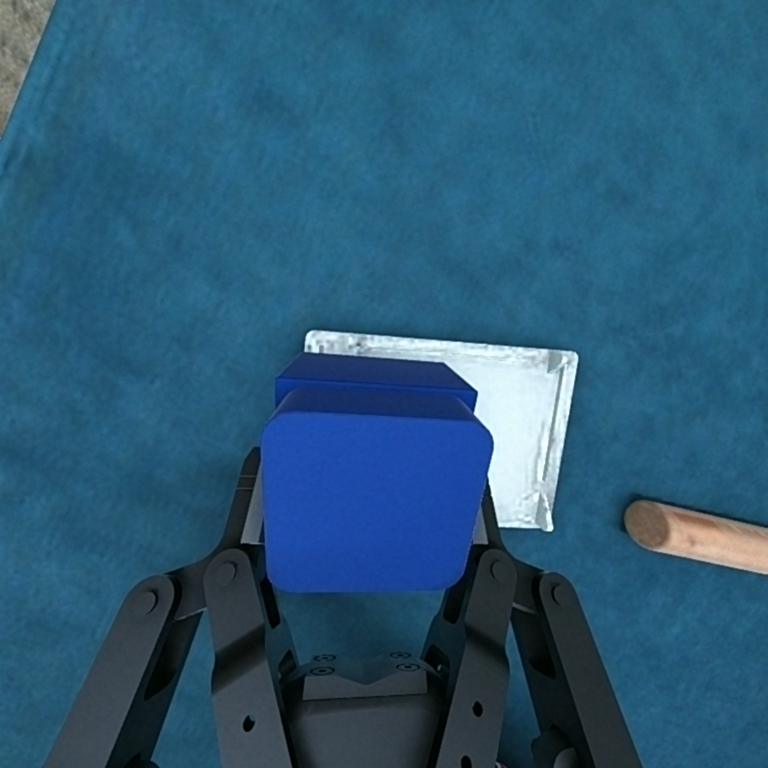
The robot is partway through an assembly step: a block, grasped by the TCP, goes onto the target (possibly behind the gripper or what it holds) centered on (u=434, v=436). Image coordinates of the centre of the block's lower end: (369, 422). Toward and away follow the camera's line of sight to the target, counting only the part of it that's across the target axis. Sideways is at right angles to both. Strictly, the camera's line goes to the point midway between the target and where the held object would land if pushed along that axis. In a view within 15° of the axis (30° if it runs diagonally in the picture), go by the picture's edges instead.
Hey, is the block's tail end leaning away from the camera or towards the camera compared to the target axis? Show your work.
Leading end at (369, 422)
50 mm back along its center line: (373, 496)
If it were straight, that would be at (373, 468)
The difference has a component of 26.9 px away from the camera
At about 3.18 px/mm, that's 26.9 / 3.18 = 8.5 mm
Its tail end leans asin(8.5 / 50) = 10° that way, so its leading end points towards the camera
So: Away
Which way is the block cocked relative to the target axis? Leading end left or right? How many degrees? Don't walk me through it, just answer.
5 deg right
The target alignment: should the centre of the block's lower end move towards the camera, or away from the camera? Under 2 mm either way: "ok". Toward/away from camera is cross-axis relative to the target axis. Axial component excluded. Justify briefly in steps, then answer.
Leading end at (369, 422), target at (434, 436)
Gap along the axis ≈ 12.0 mm
Pushed straight on, it lands at (368, 416)
Its miss has a component of 48.3 px towards the camera
Scale that way ≈ 1.84 px/mm
Offset = 48.3 / 1.84 = 26.2 mm
So: Away
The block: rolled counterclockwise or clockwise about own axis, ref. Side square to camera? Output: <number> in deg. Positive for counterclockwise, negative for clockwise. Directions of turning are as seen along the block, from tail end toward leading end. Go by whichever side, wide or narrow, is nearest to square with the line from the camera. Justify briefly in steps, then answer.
Across its leading end, its midline runs from (300, 419) to (435, 426)
Square to the camera, that would run from (300, 427) to (435, 418)
So it's rolled about 8° clockwise
So: -8
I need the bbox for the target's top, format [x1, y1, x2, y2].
[289, 327, 580, 529]
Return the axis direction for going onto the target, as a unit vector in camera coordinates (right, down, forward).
[-0.08, -0.13, 0.99]
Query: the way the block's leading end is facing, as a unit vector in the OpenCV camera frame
[-0.08, -0.31, 0.95]
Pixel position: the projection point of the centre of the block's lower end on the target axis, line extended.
(441, 444)
